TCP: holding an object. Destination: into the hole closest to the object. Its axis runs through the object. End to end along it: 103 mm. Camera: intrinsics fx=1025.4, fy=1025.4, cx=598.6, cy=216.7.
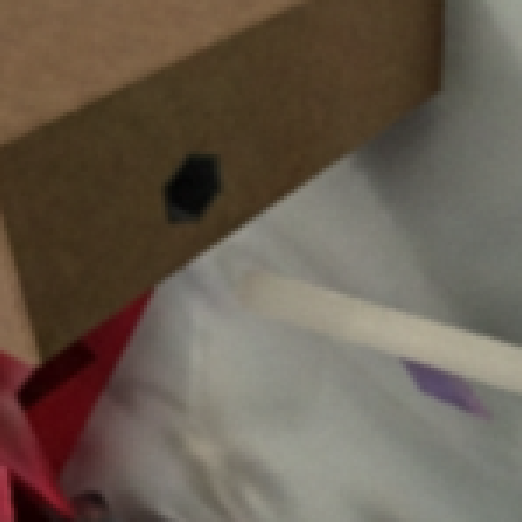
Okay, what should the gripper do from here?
Tilt the object's back end 6° toward the bottom of the picture and 2° nearer to the camera, pivoting on its leading end. Shift the object 6.5 mm toward the top of the picture and 12.8 mm nearer to the camera. Then slide it straight in.
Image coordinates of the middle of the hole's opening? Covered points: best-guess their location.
(193, 188)
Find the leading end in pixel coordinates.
(245, 287)
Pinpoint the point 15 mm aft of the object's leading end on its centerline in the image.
(379, 327)
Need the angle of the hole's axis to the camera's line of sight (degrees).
52°
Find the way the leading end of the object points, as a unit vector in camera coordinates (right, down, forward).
[-0.94, -0.24, 0.25]
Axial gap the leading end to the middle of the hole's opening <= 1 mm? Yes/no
yes
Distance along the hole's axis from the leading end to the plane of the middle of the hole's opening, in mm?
0.6 mm
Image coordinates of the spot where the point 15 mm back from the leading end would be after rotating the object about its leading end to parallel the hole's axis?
(370, 342)
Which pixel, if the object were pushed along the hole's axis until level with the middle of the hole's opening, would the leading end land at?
(240, 285)
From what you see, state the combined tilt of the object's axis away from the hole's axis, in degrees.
6°
